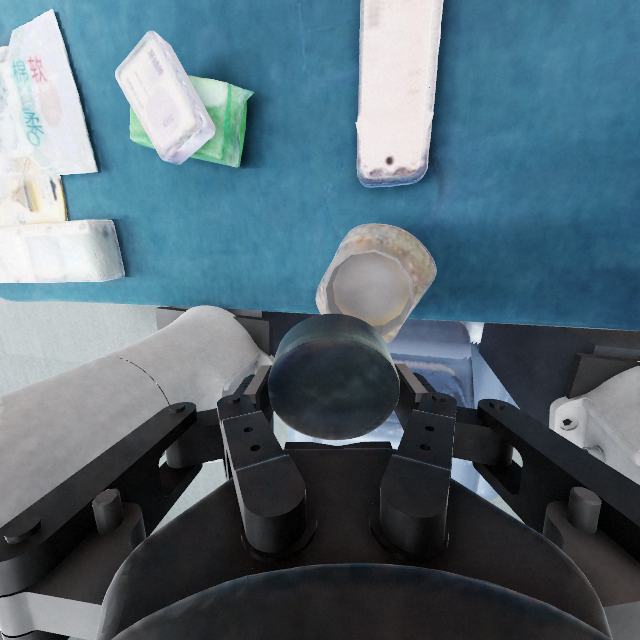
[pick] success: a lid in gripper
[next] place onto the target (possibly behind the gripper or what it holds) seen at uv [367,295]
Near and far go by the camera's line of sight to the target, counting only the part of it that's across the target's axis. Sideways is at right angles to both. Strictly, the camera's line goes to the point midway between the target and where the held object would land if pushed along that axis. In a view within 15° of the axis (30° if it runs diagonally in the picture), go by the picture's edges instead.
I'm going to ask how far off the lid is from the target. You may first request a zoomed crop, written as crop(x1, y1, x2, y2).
crop(180, 180, 490, 490)
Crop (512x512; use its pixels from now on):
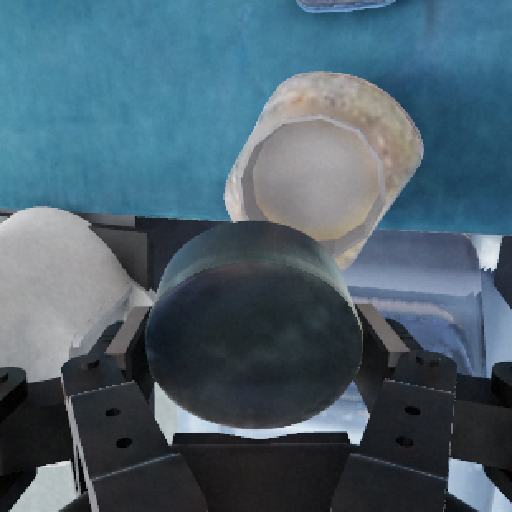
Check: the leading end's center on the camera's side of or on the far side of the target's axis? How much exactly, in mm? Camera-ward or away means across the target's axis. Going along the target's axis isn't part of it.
Far side, 34.5 mm
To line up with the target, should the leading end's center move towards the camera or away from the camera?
Towards
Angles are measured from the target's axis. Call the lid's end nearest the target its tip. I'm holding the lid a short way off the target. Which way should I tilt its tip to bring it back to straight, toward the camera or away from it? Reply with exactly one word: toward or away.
away
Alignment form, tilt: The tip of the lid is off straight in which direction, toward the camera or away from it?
The tip is off straight by 5° toward the camera.
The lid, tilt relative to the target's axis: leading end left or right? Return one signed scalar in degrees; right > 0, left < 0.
-17
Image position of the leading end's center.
(252, 304)
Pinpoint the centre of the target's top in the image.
(309, 190)
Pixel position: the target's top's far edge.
(276, 251)
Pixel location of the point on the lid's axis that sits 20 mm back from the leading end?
(253, 345)
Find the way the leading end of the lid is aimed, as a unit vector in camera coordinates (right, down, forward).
[0.02, -0.45, 0.89]
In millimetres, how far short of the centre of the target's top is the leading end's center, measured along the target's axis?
Can't tell exactly when looking along the axis: probably 32 to 51 mm. A side view would settle it.
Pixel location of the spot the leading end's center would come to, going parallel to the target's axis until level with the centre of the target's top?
(271, 267)
